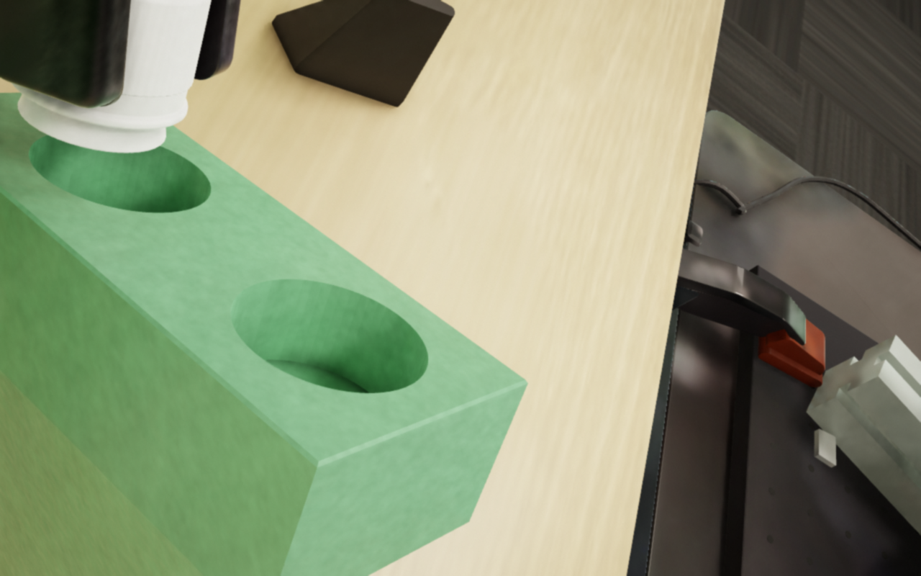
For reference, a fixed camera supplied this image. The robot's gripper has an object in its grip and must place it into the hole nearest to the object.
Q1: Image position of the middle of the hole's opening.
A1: [122, 169]

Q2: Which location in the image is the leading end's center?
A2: [93, 120]

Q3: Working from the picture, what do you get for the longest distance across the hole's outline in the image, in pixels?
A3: 186

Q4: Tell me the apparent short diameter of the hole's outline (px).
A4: 73

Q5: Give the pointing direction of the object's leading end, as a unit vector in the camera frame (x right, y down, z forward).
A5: [-0.32, 0.85, 0.42]

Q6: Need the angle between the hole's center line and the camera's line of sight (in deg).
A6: 66

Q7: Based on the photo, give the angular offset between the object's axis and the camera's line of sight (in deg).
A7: 68

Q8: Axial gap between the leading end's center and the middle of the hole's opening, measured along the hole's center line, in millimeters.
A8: 11.3 mm

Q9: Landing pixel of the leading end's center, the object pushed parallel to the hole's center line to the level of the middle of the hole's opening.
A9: [82, 177]

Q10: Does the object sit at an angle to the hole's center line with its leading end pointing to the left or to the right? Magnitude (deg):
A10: 0°

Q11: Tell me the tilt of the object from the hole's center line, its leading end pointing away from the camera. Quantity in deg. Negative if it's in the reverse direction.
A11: 0

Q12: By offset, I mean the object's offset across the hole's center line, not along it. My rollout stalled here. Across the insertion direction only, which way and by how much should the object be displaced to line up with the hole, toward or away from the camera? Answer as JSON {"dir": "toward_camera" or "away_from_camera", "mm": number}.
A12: {"dir": "away_from_camera", "mm": 7.2}
